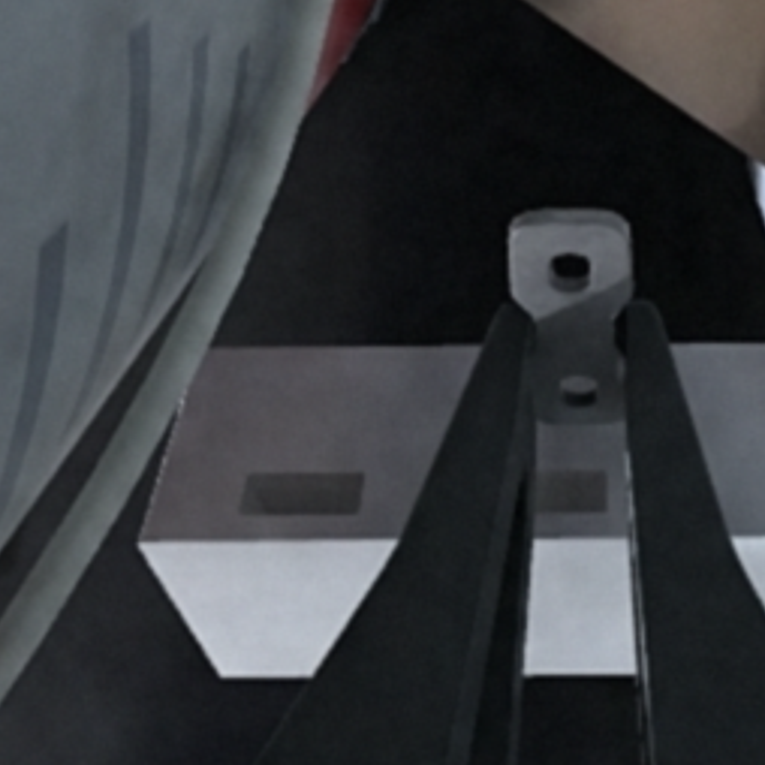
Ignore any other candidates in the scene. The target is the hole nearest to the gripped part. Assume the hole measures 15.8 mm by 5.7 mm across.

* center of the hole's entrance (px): (547, 491)
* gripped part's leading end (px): (581, 419)
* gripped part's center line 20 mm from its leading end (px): (575, 327)
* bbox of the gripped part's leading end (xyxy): [536, 411, 626, 427]
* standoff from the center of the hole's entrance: 23 mm
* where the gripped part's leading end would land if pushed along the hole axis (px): (584, 512)
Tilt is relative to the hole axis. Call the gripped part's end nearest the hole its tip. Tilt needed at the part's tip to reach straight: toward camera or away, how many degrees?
Toward, 2.6°
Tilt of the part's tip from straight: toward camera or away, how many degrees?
Away, 2.6°
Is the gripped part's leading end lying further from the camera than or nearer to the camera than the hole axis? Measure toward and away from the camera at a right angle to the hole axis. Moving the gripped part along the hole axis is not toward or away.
nearer
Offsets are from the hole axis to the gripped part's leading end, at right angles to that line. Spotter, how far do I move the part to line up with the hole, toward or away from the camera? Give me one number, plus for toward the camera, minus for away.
-3 mm
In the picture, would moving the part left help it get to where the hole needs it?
Yes
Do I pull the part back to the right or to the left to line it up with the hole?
left
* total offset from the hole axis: 6 mm
